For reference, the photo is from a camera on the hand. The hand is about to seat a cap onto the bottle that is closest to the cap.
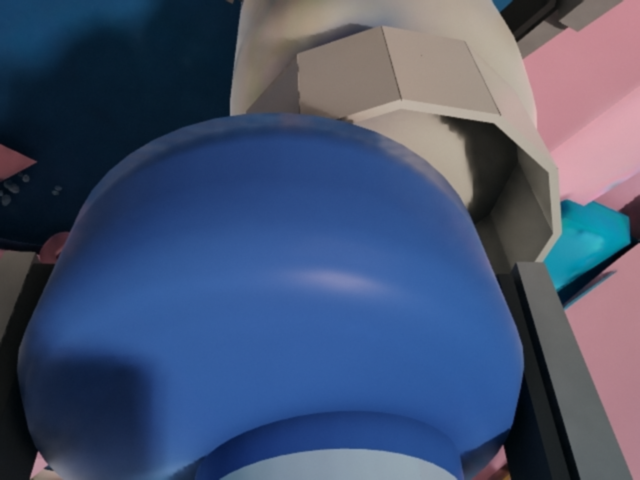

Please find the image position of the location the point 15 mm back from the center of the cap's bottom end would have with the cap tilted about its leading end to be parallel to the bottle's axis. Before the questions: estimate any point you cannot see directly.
[278, 375]

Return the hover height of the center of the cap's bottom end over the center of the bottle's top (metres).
0.009

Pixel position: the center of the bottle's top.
[395, 246]

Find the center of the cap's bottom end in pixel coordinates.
[278, 289]

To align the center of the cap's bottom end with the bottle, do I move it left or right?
right

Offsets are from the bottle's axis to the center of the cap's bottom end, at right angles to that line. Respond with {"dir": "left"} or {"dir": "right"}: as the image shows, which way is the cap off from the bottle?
{"dir": "left"}

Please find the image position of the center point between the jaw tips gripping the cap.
[280, 290]

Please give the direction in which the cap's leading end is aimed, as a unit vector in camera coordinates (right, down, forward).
[-0.05, -0.67, 0.74]

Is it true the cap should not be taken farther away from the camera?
No

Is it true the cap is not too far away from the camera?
Yes

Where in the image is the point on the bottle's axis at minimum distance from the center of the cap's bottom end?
[404, 287]

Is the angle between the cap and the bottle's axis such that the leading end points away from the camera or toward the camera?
away

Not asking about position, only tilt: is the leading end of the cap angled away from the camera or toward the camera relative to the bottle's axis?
away

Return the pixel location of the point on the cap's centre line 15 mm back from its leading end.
[278, 372]

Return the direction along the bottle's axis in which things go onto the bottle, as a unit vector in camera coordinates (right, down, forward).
[-0.05, -0.70, 0.71]

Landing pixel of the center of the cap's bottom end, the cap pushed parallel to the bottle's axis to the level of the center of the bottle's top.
[278, 247]
